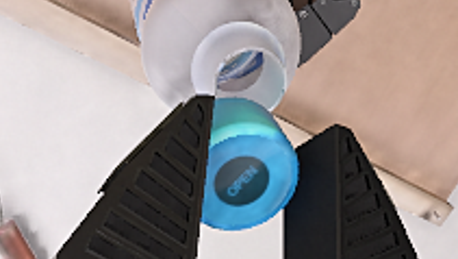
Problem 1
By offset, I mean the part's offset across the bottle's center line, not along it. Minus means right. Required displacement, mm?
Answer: -13.7 mm
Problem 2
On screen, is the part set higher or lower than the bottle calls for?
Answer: lower
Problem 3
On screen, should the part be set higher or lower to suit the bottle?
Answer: higher
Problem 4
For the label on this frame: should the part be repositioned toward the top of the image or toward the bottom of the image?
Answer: Top
